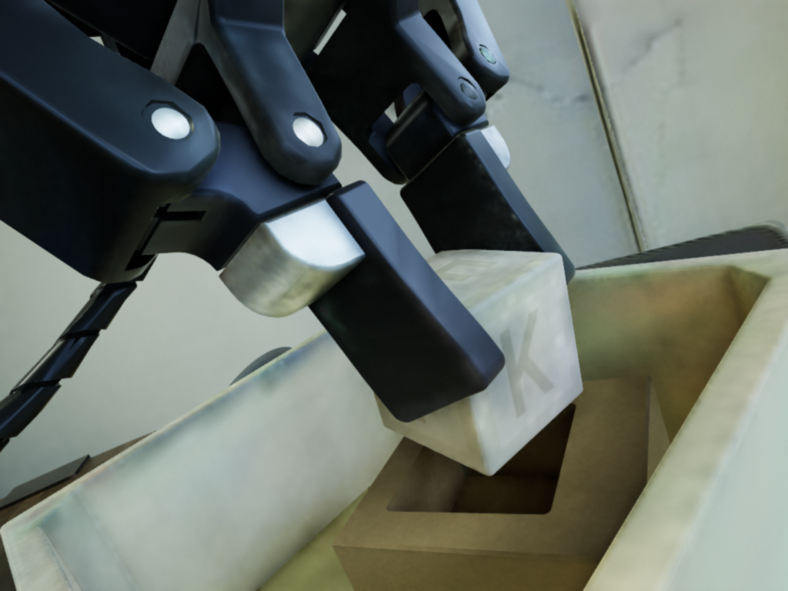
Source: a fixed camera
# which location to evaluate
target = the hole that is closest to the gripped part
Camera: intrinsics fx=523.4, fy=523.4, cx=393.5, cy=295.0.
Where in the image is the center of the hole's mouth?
x=484, y=454
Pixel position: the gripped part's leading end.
x=481, y=410
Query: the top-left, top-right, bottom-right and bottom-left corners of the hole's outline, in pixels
x=442, y=414, x=577, y=402, x=549, y=514, x=383, y=511
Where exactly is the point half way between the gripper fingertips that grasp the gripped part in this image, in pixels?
x=497, y=346
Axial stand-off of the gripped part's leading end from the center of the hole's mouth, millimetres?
6.1 mm
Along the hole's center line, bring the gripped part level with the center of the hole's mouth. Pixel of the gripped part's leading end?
x=490, y=435
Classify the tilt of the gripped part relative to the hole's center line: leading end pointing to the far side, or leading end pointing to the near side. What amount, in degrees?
4.9° to the far side
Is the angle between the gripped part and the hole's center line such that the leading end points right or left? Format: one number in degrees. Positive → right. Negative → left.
-6.4
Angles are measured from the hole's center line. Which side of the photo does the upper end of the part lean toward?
The right.
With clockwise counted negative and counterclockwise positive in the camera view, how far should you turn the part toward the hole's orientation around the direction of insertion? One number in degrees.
+24.0°
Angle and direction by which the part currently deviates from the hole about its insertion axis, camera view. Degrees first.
24.0° clockwise
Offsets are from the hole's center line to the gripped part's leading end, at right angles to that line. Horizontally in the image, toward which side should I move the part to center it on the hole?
The left.
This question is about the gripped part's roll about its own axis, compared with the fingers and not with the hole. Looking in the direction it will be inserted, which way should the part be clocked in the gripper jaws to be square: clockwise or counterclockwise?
Counterclockwise
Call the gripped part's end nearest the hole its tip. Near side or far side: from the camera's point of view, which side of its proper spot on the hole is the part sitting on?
Far side
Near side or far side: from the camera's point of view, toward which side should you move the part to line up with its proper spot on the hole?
Near side
